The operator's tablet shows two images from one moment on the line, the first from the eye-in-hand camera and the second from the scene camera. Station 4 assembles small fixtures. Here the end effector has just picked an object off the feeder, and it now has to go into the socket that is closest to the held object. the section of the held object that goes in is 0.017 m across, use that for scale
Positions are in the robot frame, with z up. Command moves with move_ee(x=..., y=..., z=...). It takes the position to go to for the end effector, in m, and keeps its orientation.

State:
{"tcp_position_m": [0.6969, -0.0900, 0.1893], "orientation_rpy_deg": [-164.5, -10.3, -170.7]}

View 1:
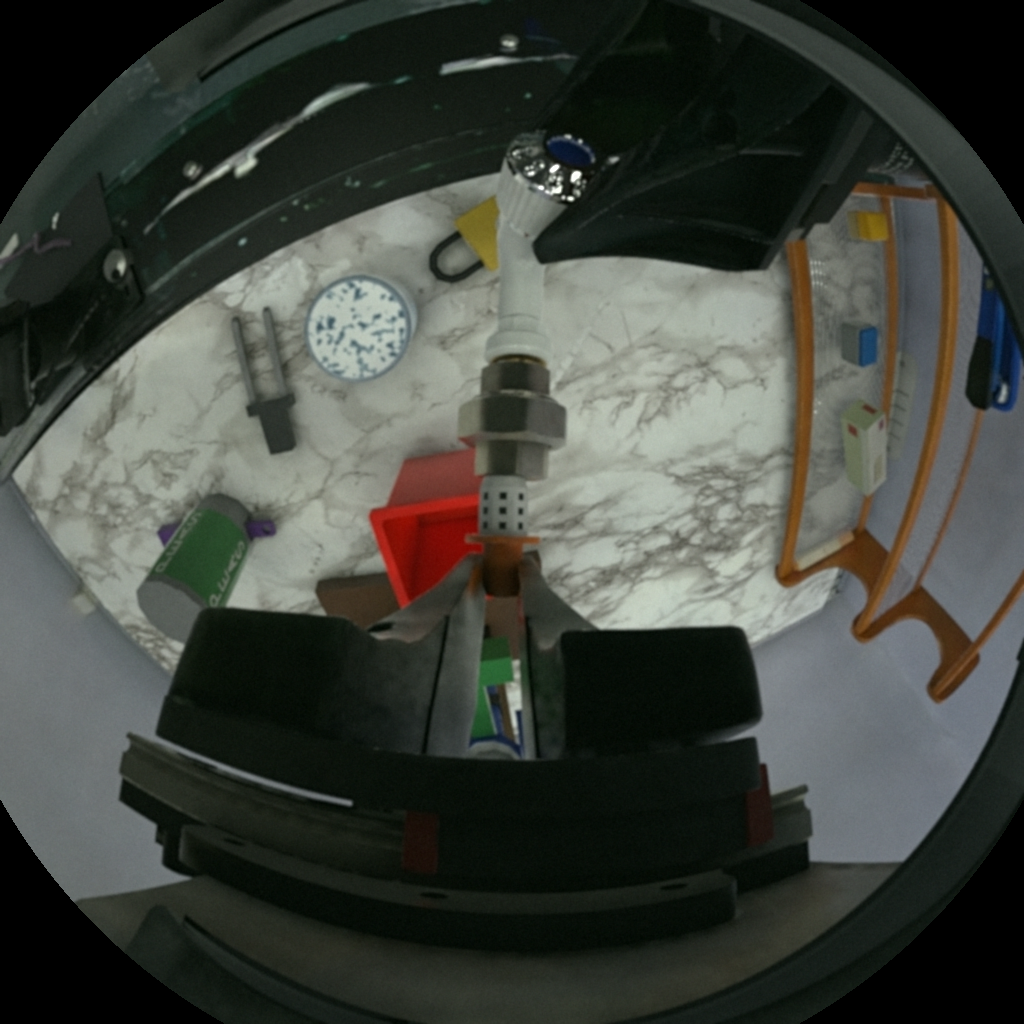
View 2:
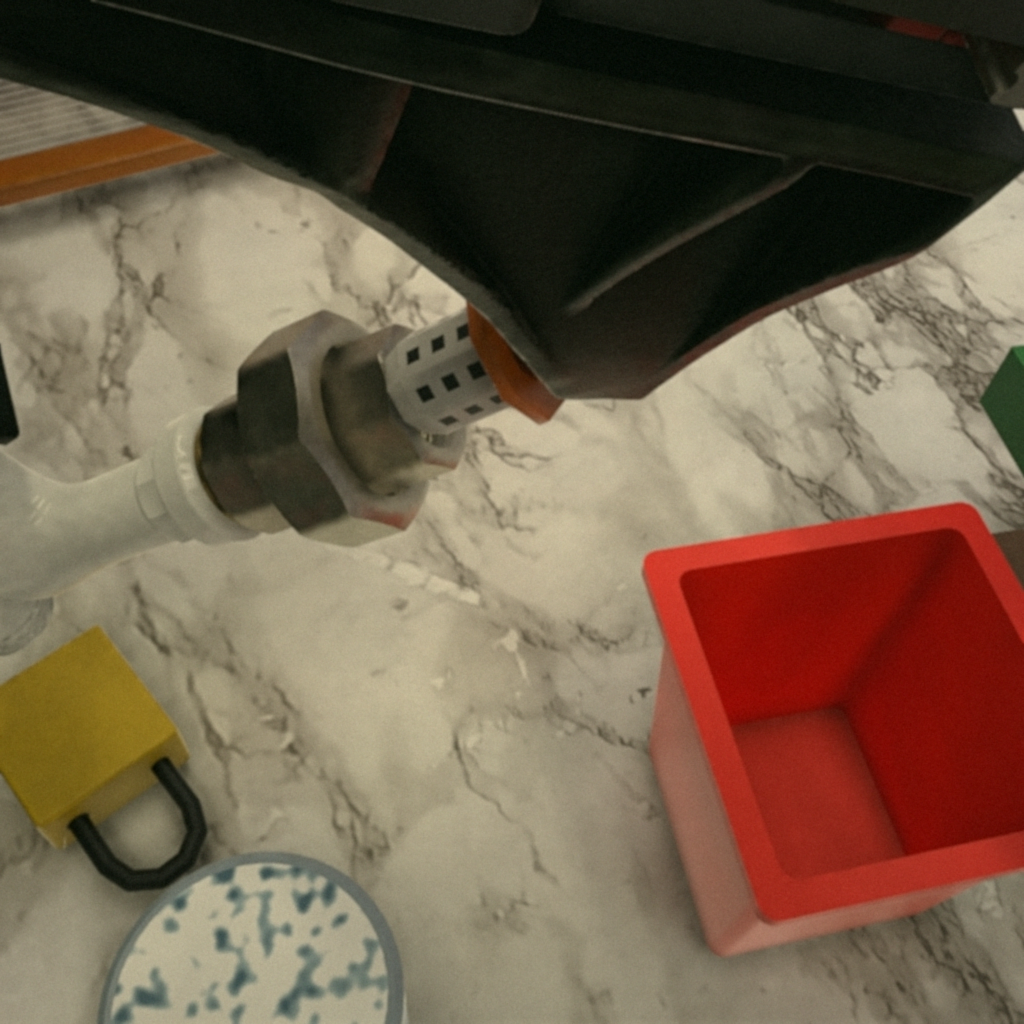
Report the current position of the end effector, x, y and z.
[0.6969, -0.0900, 0.1893]
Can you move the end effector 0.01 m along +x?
move_ee(x=0.7069, y=-0.0900, z=0.1893)
